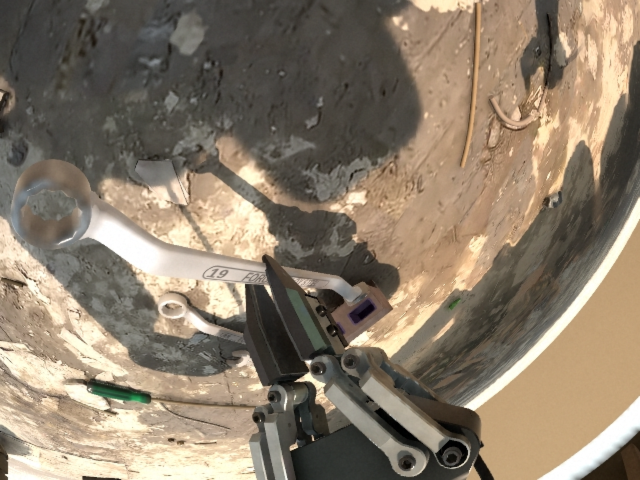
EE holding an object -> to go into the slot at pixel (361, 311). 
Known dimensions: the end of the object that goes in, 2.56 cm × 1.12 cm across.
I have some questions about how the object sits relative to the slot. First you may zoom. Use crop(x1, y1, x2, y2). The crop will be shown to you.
crop(300, 240, 400, 340)
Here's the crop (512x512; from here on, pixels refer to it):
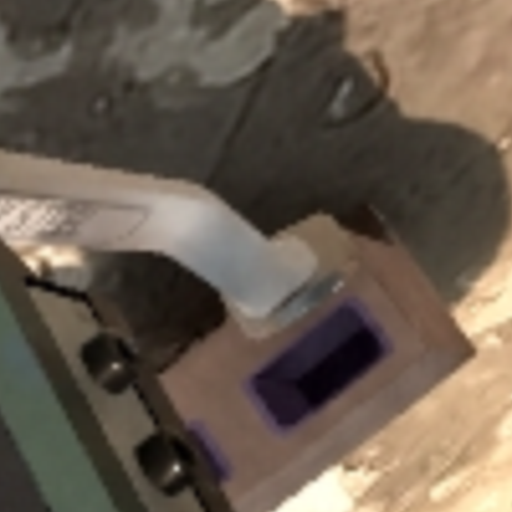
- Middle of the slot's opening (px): [316, 367]
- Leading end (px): [309, 276]
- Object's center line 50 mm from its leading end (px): [223, 275]
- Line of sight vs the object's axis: 16°
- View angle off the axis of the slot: 18°
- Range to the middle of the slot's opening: 30.4 cm
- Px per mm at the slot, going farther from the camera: 4.5
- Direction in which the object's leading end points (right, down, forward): [0.41, 0.19, 0.89]

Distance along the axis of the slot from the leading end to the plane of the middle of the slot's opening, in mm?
Can't tell exactly from this far: probably 3 to 34 mm. A closer look would help.
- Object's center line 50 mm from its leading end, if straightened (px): [212, 254]
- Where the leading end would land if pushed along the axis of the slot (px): [348, 285]

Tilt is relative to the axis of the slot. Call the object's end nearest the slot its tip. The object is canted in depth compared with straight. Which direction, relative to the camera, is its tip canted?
Away from the camera

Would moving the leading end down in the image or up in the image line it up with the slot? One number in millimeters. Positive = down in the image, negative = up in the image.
+17.9

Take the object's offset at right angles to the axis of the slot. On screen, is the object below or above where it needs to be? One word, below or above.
above

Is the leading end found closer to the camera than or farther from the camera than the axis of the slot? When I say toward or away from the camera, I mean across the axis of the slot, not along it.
Closer

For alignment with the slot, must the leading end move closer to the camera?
No

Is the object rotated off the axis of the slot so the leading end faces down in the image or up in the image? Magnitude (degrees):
Up, 4°
